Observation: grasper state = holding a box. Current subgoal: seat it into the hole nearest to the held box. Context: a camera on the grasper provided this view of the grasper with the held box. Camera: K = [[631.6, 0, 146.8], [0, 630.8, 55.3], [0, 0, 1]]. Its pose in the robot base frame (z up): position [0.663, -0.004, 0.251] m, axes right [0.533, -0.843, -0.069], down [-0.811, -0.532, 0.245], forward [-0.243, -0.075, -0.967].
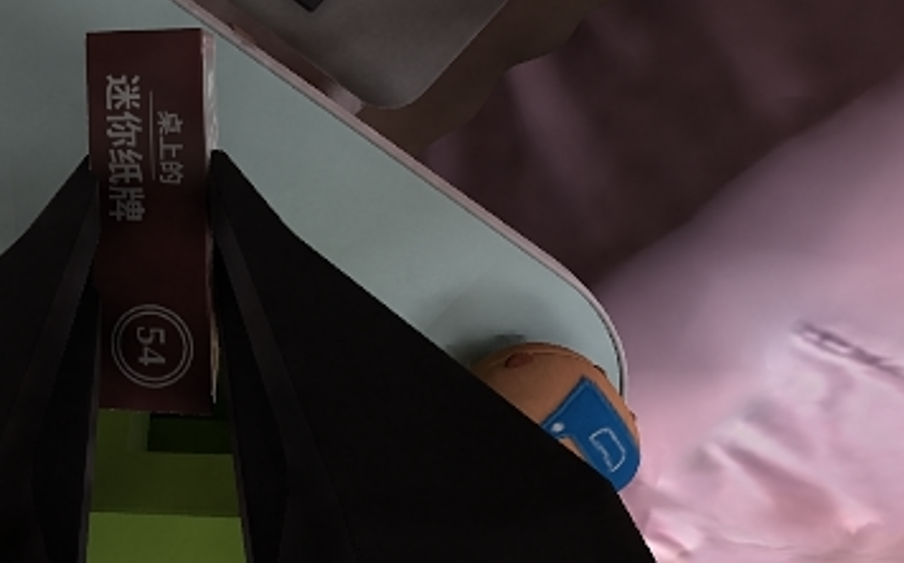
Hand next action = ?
Tilt the box's tail end 13.6 degrees toward the camera, pivoting on its leading end. Twist it 3.8 degrees counterclockwise, as seen from its tail end. Shift the box 3.0 mm right and 27.3 mm away from the camera. Then slide it straight in.

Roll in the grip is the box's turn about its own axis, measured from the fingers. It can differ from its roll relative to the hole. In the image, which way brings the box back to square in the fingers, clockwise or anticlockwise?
anticlockwise

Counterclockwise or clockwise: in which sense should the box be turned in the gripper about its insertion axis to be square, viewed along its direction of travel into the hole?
Counterclockwise

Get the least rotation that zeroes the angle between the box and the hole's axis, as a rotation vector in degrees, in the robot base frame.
[8, -11, 0]

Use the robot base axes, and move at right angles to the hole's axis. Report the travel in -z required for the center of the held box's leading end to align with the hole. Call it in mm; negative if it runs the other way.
27.4

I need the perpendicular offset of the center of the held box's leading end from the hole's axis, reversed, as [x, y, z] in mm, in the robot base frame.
[0.9, -1.3, -27.4]

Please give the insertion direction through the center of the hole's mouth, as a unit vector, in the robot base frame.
[-0.82, -0.57, 0.00]

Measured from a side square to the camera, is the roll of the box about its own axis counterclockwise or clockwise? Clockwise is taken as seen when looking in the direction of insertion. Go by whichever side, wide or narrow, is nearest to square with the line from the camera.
Clockwise
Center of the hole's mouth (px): (184, 373)
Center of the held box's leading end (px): (169, 352)
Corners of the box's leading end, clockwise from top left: (138, 307), (223, 310), (213, 417), (95, 410)
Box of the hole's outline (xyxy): [125, 313, 238, 455]
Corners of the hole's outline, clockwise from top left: (144, 313), (228, 314), (238, 455), (125, 451)
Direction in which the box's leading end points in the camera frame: [0.03, 1.00, 0.01]
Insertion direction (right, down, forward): [0.05, 0.97, 0.24]
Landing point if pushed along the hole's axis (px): (174, 472)
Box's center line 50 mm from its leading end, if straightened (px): (158, 105)
